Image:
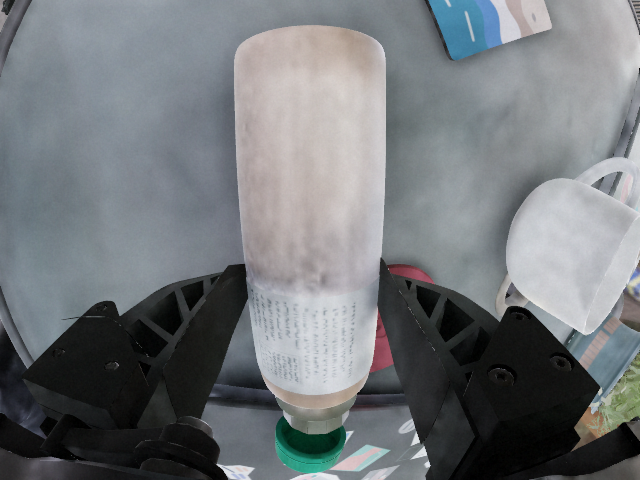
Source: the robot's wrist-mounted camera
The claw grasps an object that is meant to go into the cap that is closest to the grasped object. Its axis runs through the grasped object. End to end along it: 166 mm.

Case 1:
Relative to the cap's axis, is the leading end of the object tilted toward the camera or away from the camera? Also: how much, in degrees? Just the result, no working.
Away, 5°
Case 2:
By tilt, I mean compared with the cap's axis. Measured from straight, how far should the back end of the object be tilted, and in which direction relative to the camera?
5°, away from the camera
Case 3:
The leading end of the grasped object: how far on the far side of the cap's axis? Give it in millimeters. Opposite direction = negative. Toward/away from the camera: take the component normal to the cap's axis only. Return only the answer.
0
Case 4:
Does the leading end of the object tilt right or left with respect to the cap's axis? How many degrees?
Right, 8°
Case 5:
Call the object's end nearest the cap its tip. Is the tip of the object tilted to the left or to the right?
The tip is tilted to the right.
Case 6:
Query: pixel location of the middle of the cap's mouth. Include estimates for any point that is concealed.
(311, 431)
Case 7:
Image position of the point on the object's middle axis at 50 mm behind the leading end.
(314, 336)
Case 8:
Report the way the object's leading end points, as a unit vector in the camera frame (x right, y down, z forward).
[0.01, 0.95, 0.31]
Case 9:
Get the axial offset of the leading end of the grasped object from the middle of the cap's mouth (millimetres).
20 mm
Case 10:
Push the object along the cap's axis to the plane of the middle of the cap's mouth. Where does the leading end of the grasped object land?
(311, 431)
